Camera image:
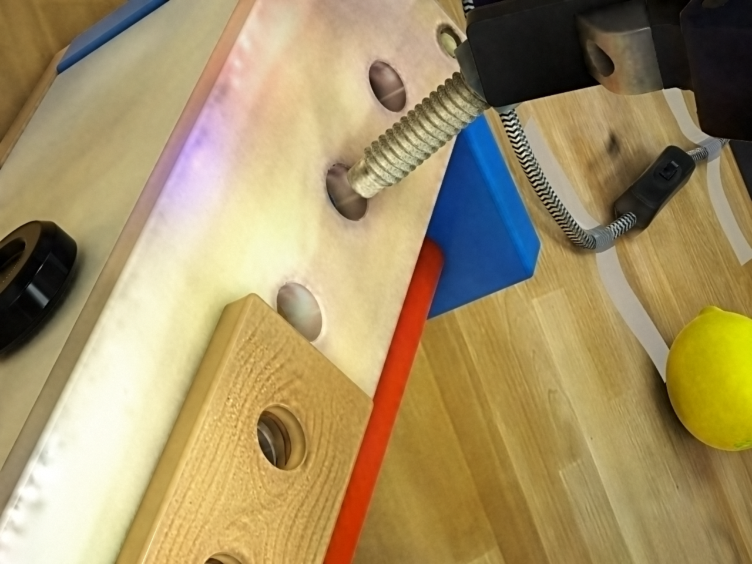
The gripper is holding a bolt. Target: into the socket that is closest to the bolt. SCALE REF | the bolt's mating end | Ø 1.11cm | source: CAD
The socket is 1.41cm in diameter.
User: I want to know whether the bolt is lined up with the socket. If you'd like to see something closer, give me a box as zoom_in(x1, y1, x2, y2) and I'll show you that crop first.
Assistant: zoom_in(230, 10, 470, 250)
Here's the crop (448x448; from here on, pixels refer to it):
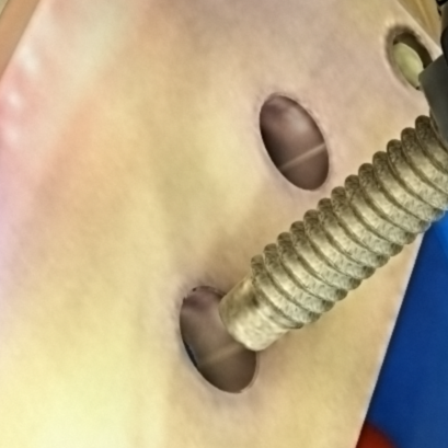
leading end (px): (239, 326)
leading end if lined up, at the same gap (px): (243, 327)
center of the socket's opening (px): (219, 339)
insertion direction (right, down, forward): [-0.72, 0.32, 0.62]
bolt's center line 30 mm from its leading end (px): (406, 187)

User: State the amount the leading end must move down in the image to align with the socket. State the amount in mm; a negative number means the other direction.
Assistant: 0.4
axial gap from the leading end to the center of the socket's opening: 4.2 mm
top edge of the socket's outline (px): (195, 289)

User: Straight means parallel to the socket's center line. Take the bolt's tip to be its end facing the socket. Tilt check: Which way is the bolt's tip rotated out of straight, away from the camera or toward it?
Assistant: The tip is rotated 9.4° toward the camera.

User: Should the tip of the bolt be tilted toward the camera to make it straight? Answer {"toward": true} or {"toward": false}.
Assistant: {"toward": false}
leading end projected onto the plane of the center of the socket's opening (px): (216, 338)
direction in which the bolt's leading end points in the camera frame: [-0.69, 0.54, 0.48]

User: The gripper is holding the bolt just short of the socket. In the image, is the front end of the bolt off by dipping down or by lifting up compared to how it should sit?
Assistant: down

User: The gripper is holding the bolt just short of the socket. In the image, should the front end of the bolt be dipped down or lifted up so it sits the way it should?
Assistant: up
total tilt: 15.2°
